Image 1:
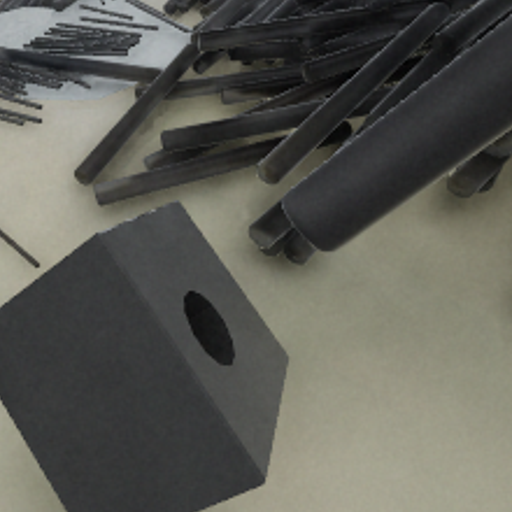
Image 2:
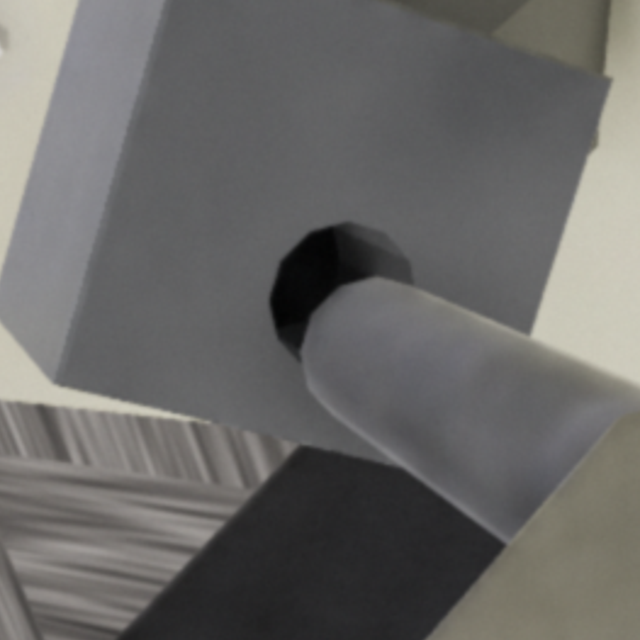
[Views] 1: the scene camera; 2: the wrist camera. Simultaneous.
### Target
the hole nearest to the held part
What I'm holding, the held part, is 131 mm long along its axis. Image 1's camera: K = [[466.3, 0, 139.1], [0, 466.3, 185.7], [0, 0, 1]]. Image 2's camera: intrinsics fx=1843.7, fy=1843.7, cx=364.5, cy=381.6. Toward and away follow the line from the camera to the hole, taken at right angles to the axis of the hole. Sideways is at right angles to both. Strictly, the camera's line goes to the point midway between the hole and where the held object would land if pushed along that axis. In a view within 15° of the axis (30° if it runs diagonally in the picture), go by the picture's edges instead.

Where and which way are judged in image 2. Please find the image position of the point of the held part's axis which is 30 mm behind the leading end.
(511, 430)

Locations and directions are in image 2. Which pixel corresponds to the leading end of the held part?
(367, 348)

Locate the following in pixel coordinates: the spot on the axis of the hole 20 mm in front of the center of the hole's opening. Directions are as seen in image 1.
(314, 265)

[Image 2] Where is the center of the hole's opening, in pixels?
(344, 299)

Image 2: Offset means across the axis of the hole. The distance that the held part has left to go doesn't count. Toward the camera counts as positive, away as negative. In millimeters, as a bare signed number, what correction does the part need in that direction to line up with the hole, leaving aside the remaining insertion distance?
-5.3

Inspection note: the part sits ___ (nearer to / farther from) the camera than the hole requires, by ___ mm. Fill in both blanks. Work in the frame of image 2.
Nearer to, 5.3 mm

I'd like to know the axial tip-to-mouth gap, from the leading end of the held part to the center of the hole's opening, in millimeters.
21.8 mm

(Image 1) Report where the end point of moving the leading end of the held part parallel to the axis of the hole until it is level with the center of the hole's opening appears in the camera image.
(187, 299)

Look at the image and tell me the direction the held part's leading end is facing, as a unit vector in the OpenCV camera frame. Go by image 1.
[-0.70, 0.64, 0.33]

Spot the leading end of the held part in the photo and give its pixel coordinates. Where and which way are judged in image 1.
(300, 228)

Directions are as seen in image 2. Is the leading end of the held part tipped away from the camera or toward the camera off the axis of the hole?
Away

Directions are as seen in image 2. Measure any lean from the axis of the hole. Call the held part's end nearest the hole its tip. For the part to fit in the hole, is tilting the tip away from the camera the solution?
No

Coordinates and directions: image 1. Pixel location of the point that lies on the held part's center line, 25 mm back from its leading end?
(455, 113)

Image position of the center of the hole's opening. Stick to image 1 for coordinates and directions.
(209, 326)

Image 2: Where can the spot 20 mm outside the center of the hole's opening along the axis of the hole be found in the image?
(430, 346)

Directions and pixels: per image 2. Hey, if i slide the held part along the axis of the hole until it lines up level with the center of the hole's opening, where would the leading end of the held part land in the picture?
(279, 296)

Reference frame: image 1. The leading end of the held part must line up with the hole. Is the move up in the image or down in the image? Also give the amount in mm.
Down, 5.5 mm

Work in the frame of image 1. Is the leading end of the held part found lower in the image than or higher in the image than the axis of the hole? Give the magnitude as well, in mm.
Higher, 5.5 mm

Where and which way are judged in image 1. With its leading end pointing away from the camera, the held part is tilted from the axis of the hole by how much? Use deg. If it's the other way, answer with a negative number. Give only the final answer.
-1
